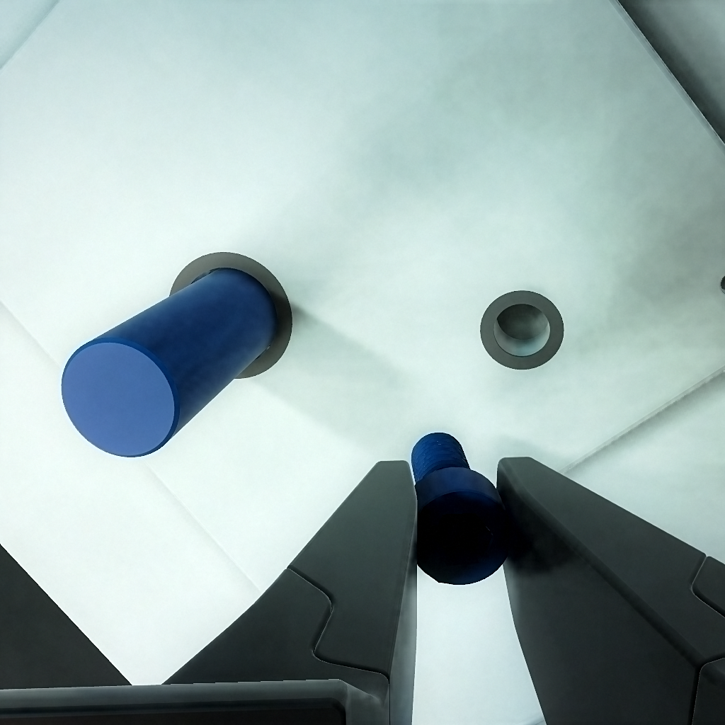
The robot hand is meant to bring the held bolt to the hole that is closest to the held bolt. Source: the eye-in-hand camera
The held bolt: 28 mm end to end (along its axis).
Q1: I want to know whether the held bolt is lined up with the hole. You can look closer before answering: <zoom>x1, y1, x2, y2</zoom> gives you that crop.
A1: <zoom>270, 210, 660, 600</zoom>
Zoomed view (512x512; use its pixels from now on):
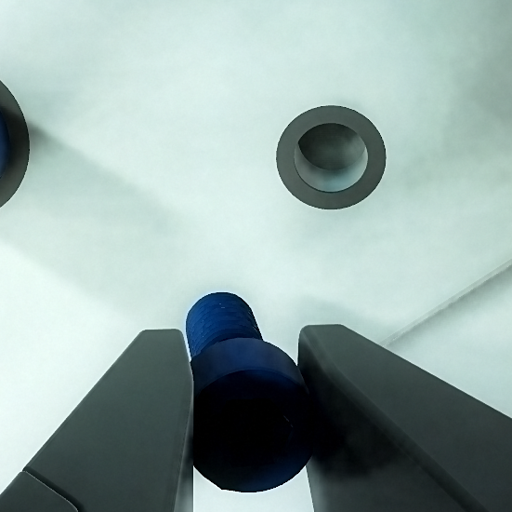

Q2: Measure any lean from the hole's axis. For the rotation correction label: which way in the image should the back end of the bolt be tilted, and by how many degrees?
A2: Left, 12°

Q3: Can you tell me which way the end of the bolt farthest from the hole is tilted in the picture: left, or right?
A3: Right

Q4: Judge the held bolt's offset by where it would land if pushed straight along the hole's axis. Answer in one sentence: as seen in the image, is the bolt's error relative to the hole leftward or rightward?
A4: Its error is leftward.

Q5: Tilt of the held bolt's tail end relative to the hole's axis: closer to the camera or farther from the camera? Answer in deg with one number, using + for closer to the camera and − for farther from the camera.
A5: 6

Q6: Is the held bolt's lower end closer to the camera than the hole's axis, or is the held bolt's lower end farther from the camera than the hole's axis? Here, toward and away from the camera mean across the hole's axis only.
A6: Farther

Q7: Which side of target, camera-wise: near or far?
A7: Far.
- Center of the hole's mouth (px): (330, 158)
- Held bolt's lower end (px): (219, 322)
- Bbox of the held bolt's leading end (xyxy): [185, 290, 253, 355]
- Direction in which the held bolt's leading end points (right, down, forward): [-0.02, -0.25, 0.97]
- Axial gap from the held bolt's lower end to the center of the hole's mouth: 13 mm
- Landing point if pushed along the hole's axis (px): (231, 280)
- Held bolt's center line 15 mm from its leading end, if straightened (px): (202, 382)
